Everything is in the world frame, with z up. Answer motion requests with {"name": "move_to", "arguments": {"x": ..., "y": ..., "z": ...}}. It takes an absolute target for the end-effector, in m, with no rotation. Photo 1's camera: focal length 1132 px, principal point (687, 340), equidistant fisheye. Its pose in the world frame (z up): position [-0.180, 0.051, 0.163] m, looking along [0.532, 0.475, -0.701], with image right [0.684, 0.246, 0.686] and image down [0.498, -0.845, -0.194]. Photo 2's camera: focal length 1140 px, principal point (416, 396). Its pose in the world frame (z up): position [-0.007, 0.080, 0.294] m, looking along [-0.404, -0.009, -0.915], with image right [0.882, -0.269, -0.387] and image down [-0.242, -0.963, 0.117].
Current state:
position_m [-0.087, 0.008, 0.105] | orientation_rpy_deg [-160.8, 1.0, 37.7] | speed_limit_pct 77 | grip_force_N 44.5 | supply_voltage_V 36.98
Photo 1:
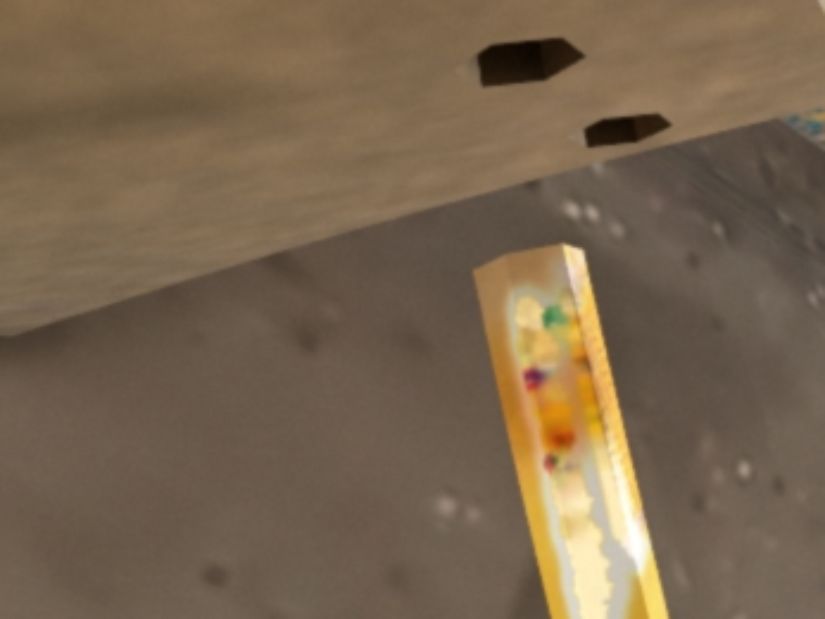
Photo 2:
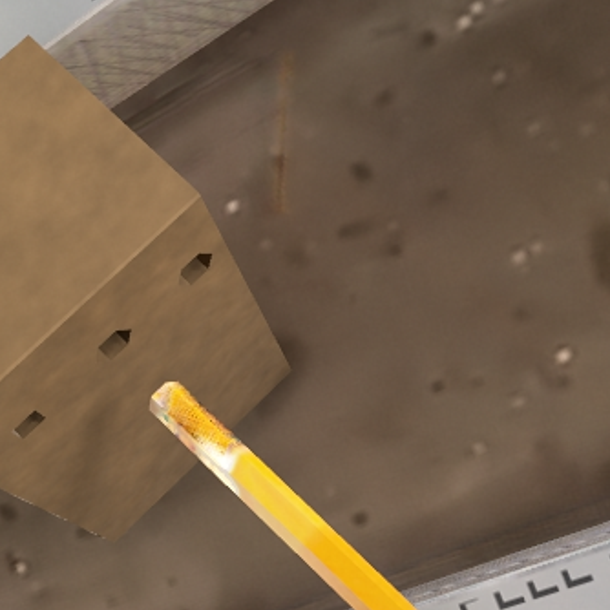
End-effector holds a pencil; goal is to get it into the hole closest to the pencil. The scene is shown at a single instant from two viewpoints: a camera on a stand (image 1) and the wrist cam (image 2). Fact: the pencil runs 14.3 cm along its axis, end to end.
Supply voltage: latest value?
36.98 V

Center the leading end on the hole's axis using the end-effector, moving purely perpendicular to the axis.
{"name": "move_to", "arguments": {"x": -0.086, "y": 0.008, "z": 0.107}}
